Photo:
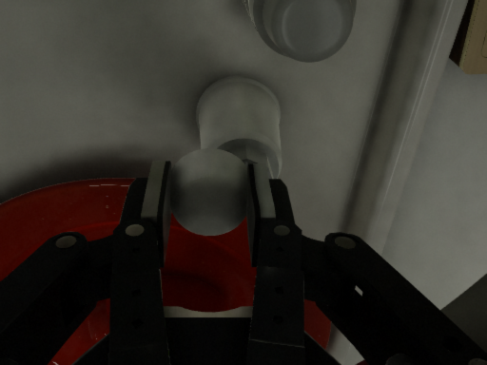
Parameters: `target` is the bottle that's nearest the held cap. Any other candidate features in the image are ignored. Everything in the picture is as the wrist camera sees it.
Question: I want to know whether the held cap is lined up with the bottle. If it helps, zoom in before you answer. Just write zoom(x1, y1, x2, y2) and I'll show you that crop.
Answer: zoom(70, 70, 320, 320)
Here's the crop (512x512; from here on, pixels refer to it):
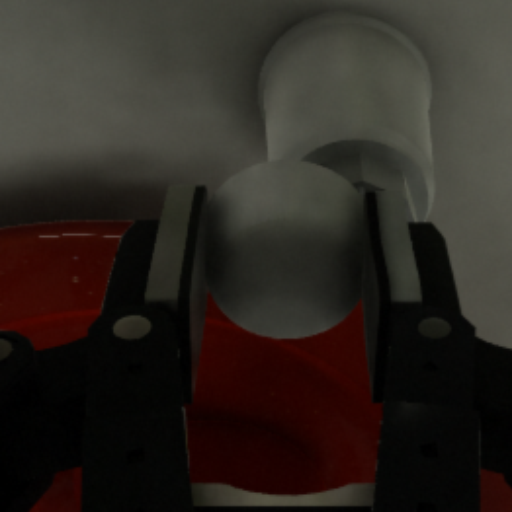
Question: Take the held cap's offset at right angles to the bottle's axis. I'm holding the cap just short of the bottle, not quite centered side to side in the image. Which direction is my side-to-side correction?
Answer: Rightward.
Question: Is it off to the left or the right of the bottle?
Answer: left
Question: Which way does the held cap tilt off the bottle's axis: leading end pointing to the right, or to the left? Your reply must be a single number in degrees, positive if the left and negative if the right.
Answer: 0
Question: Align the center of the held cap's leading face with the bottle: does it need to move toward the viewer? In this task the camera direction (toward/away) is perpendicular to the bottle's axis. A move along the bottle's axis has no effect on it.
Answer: no
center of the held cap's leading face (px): (287, 234)
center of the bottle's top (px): (356, 235)
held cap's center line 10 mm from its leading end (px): (287, 264)
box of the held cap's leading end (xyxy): [201, 160, 372, 302]
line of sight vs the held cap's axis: 33 degrees
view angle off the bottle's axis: 35 degrees
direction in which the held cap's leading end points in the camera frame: [-0.05, -0.54, 0.84]
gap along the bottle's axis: 1.42 cm
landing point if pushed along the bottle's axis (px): (288, 194)
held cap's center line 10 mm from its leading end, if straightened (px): (287, 265)
